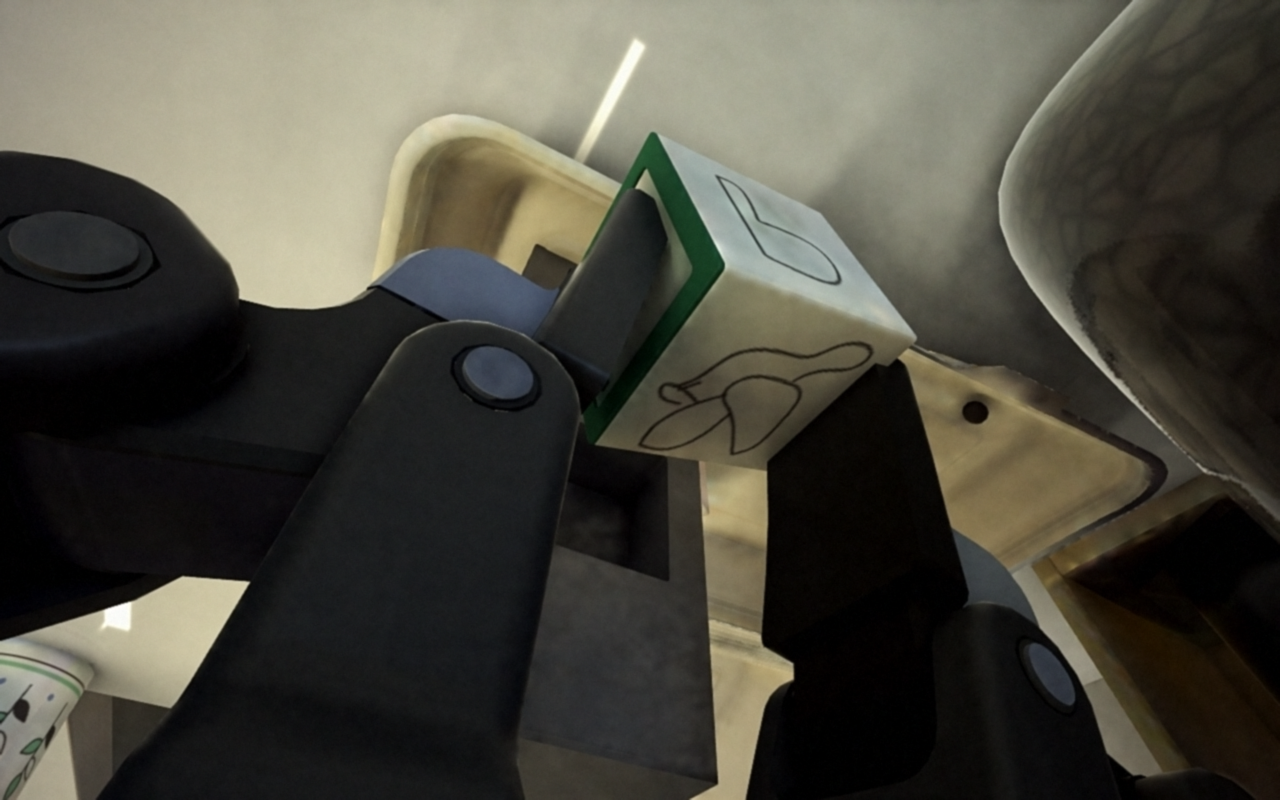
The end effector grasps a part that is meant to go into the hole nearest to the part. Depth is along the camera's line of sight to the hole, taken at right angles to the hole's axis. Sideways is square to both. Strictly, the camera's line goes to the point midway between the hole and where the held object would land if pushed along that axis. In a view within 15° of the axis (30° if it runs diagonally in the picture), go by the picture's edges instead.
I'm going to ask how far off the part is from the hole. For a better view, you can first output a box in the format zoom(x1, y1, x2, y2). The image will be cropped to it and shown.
zoom(300, 190, 910, 800)
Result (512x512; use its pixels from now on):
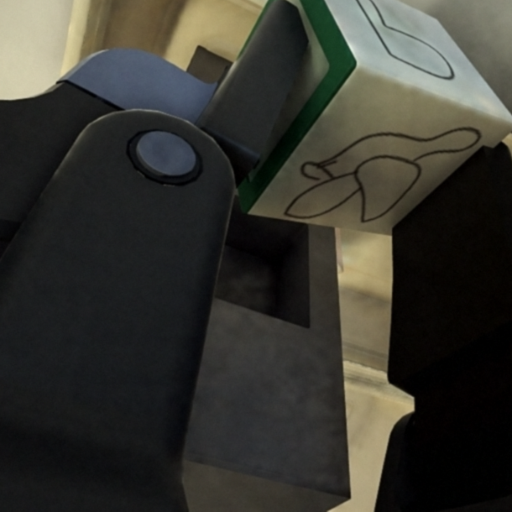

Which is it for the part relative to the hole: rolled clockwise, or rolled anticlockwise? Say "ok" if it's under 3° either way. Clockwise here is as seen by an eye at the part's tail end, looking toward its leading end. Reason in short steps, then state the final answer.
Across its leading end, its midline runs from (227,146) to (369,179)
Matched to the hole, that would run from (227,128) to (374,196)
So it's rolled about 18° anticlockwise
Answer: Anticlockwise

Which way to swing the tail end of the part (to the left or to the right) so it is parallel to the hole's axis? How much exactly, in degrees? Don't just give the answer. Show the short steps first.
Leading end at (304,164)
20 mm back along its center line: (366,83)
If it were straight, that would be at (363,78)
The difference has a component of 4.9 px to the right
At about 6.17 px/mm, that's 4.9 / 6.17 = 0.8 mm
Its tail end leans asin(0.8 / 20) = 2° that way, so its leading end points to the left
Answer: 2° left

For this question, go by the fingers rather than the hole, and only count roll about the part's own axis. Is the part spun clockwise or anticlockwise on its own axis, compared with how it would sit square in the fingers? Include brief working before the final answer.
Across its leading end, its midline runs from (227,146) to (369,179)
Square in the fingers, that would run from (230,122) to (374,204)
So it's rolled about 26° anticlockwise
Answer: Anticlockwise

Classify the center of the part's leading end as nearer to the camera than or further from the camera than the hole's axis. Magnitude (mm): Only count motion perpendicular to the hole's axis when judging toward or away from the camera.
0.3 mm further

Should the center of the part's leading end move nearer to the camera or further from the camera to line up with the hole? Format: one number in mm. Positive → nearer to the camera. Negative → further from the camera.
+0.3
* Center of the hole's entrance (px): (244,246)
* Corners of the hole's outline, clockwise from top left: (187,175), (309,224), (309,329), (154,277)
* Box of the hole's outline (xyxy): [154, 175, 309, 329]
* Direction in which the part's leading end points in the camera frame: [-0.48, 0.64, 0.60]
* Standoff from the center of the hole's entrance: 26.2 mm
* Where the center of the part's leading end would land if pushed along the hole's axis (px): (247,247)
